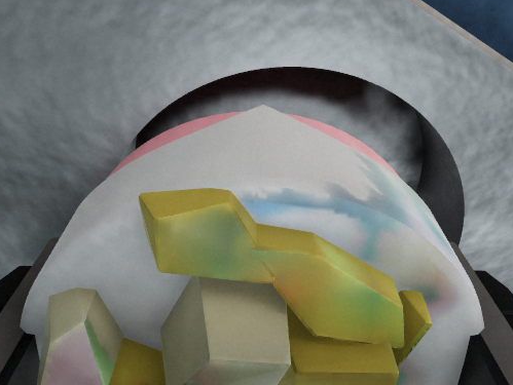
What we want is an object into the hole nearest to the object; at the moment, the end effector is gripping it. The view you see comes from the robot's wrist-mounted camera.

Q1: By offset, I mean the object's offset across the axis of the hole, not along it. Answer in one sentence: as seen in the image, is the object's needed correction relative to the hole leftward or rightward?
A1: Its needed correction is rightward.
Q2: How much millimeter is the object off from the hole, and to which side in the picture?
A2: 6.6 mm to the left
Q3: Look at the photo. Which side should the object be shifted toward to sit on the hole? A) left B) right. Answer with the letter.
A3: B
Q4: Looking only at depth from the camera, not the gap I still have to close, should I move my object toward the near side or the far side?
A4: Toward the near side.
